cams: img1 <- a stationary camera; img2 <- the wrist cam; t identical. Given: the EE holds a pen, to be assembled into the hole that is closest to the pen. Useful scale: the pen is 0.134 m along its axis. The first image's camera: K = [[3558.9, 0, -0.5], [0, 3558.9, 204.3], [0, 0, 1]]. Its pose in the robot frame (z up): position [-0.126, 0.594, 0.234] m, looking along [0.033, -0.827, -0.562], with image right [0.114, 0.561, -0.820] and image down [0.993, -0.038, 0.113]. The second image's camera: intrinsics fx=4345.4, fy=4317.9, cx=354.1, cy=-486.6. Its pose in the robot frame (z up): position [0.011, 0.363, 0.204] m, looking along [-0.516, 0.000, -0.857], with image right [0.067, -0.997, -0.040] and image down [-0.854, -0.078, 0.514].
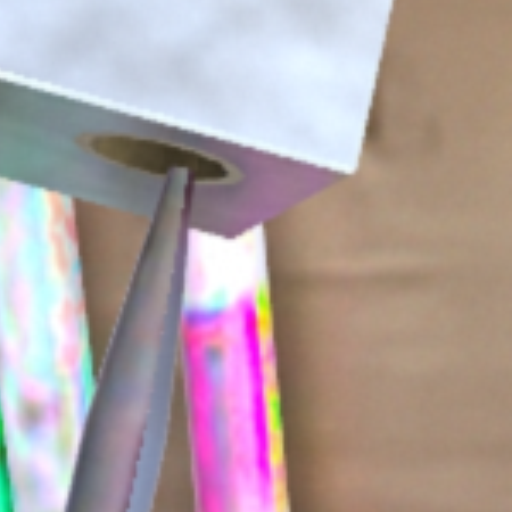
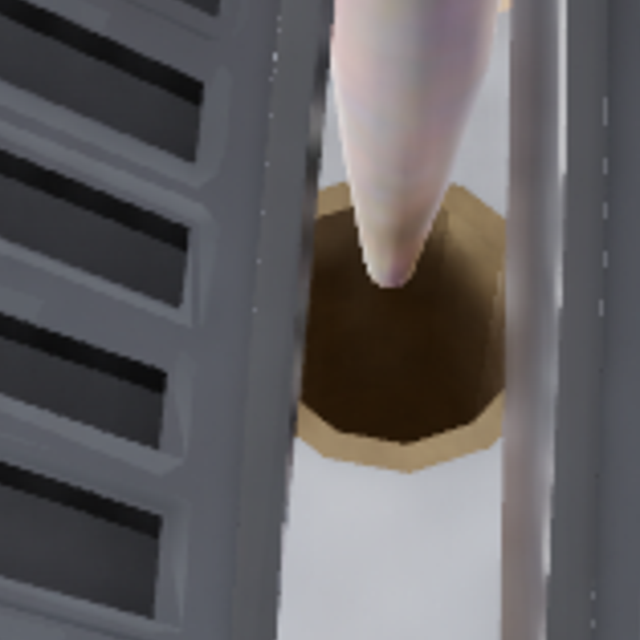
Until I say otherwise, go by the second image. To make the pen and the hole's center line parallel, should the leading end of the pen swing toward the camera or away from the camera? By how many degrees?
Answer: 0°
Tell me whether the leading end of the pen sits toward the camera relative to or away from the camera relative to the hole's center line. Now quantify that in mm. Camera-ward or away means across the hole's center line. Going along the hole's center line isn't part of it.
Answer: 2.4 mm away
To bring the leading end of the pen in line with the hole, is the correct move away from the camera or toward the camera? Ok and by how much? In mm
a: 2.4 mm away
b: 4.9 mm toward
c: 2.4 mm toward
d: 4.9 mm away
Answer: c
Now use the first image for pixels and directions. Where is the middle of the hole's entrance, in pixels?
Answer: [158, 158]
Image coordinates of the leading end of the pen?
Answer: [182, 170]
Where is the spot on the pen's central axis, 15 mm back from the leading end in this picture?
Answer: [143, 344]
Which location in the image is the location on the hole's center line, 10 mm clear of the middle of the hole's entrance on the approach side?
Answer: [132, 274]
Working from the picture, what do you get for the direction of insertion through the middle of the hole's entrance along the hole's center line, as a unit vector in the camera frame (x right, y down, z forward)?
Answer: [0.22, -0.95, 0.20]
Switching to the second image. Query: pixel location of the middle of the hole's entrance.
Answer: [394, 318]
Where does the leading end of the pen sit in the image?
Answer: [390, 266]
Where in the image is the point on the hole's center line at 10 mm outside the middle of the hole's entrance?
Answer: [406, 219]
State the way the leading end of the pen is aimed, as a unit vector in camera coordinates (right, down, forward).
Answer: [-0.03, 0.57, 0.82]
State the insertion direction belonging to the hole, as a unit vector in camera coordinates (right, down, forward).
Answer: [-0.05, 0.58, 0.82]
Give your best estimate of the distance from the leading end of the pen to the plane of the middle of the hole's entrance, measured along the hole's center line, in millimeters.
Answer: 0.3
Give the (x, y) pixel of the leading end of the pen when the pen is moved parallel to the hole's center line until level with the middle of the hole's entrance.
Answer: [389, 269]
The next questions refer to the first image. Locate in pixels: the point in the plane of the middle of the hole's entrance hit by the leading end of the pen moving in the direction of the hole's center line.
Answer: [183, 167]
